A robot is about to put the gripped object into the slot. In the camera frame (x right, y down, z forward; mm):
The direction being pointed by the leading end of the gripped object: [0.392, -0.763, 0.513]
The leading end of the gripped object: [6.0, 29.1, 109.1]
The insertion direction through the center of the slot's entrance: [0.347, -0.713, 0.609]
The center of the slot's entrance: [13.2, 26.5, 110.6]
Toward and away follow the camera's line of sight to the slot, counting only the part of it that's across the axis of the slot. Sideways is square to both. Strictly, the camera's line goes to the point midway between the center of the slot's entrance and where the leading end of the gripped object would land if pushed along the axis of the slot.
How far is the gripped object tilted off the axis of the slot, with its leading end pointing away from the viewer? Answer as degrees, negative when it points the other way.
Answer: -6

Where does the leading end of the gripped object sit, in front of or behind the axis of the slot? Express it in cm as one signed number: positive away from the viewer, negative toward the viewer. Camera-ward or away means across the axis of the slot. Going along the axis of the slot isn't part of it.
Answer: 0.09

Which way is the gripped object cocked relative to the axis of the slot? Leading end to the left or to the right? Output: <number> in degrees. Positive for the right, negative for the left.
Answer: 2

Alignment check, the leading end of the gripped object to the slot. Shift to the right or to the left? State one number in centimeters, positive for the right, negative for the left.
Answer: 0.56
